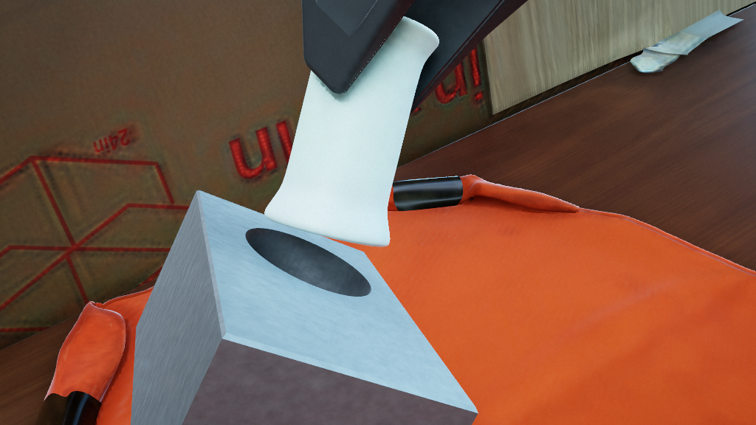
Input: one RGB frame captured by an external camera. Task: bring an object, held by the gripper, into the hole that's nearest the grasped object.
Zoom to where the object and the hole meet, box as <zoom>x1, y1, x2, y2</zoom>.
<zoom>200, 0, 560, 360</zoom>
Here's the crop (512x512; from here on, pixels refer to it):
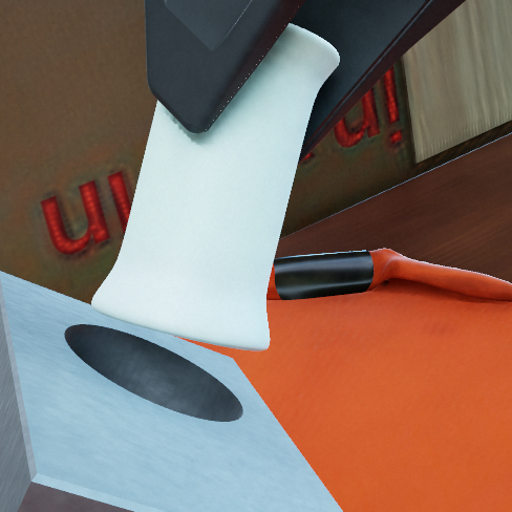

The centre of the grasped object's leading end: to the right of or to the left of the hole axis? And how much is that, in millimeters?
0.6 mm right

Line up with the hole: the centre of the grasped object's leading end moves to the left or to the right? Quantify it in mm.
0.6 mm left

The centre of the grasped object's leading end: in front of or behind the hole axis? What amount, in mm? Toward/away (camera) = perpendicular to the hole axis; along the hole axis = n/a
0.3 mm behind

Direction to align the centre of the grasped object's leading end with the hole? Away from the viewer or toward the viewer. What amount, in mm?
0.3 mm toward

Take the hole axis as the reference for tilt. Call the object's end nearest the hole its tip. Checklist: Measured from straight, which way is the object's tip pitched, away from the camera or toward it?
The tip is pitched 9° toward the camera.

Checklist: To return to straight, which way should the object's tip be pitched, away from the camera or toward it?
The tip should be pitched 9° away from the camera.

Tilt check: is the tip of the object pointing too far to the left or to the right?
right

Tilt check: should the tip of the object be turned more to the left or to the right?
left
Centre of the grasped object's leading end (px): (179, 330)
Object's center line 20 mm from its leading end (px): (208, 209)
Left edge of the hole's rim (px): (66, 328)
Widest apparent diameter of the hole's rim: 195 px
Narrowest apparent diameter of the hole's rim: 55 px
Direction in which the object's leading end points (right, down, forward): [-0.24, 0.97, 0.03]
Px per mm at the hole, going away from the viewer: 1.7
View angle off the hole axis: 74 degrees
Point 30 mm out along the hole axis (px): (235, 205)
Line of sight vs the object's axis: 86 degrees
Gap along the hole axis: 7.8 mm
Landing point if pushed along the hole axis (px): (159, 372)
